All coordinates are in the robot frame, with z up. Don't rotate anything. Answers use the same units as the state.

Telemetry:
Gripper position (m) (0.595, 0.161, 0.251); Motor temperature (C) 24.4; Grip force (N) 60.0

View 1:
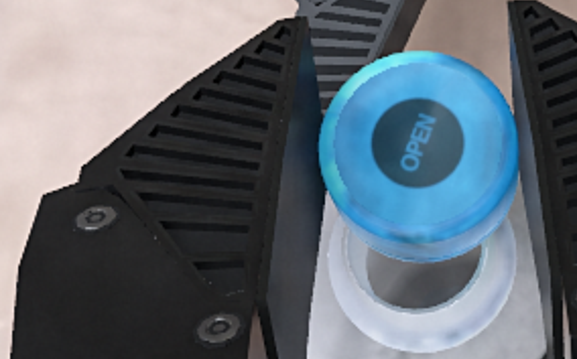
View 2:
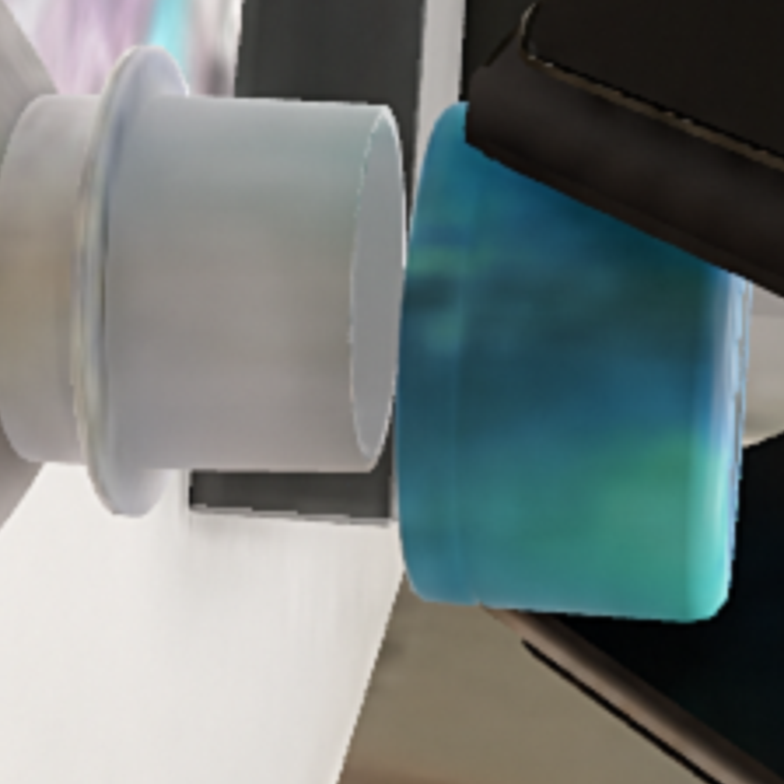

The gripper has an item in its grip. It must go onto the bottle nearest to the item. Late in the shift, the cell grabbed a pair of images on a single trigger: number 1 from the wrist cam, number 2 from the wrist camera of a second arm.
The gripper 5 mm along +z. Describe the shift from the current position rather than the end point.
(0.000, 0.000, 0.005)
